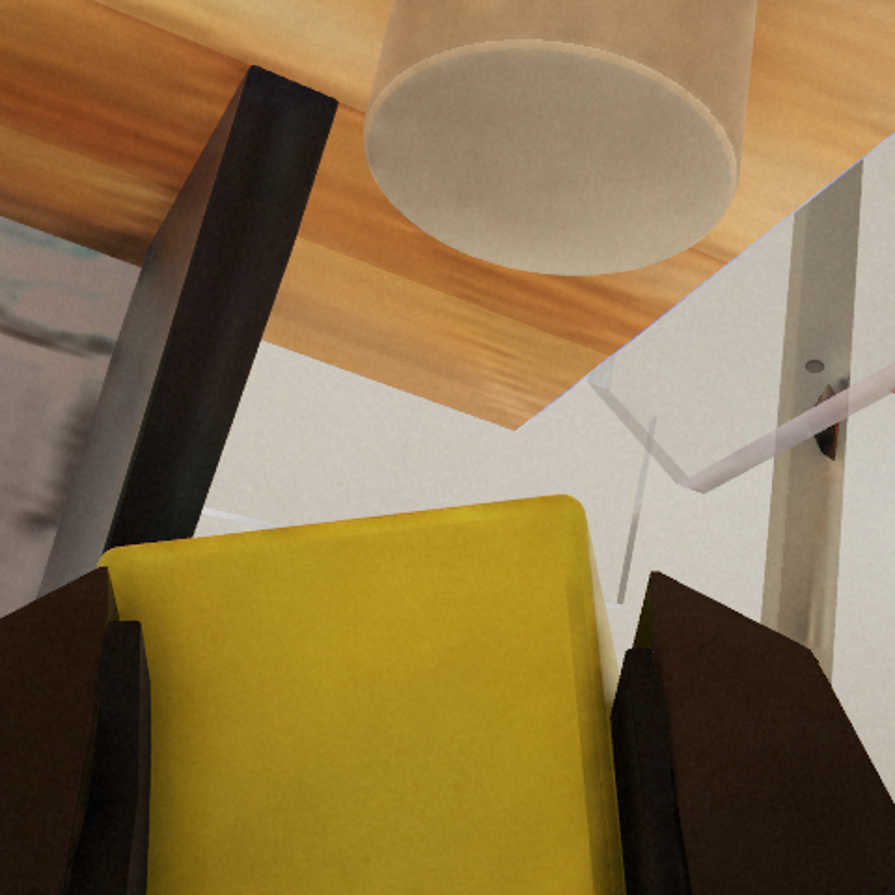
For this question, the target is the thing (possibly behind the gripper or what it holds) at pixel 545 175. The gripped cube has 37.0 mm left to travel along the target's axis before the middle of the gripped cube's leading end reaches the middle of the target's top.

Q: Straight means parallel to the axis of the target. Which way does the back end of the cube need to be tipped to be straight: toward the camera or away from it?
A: The back end needs to be tipped away from the camera.
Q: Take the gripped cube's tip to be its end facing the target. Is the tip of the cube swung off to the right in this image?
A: No.
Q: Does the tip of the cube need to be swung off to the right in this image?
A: Yes.
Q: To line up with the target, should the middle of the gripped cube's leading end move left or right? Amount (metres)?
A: Right, 0.006 m
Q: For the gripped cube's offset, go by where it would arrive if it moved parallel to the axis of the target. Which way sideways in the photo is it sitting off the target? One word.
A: left
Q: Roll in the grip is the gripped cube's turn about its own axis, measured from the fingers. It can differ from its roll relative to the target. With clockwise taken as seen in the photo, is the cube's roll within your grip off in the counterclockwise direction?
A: Yes
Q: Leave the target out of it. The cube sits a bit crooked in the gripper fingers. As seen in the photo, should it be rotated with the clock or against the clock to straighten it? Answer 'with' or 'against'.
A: with
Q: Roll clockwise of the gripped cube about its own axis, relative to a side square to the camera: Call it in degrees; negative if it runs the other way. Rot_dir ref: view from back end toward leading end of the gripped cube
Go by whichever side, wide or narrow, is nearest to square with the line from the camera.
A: -11
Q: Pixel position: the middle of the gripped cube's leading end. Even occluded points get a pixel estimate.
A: (383, 614)
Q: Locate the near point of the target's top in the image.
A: (573, 48)
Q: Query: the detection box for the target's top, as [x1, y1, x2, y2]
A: [360, 45, 738, 279]
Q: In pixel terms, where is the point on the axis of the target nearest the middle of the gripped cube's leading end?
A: (469, 629)
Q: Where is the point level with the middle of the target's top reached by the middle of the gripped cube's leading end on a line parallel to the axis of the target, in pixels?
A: (471, 163)
